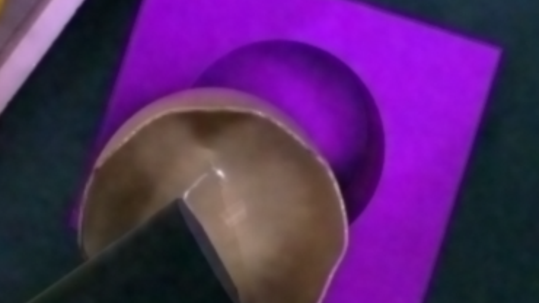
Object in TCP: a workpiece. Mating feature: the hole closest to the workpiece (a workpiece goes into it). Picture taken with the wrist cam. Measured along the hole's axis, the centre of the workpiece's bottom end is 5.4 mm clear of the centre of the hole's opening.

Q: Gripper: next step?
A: Swing the workpiece's tail end 12 degrees up in the image, pivoting on its leading end. Move the workpiece 14 mm right and 2 mm up in the image. Then slide it straight in.
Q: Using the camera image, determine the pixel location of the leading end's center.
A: [211, 157]
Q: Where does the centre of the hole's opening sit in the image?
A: [279, 144]
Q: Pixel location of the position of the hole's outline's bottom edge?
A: [279, 251]
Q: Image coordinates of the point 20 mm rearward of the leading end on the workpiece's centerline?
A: [211, 206]
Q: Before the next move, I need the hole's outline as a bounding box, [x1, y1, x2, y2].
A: [174, 39, 385, 251]
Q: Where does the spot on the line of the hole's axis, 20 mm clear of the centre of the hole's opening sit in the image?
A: [288, 167]
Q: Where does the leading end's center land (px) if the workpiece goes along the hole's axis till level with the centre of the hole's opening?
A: [211, 151]
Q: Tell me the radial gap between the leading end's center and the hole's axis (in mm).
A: 14
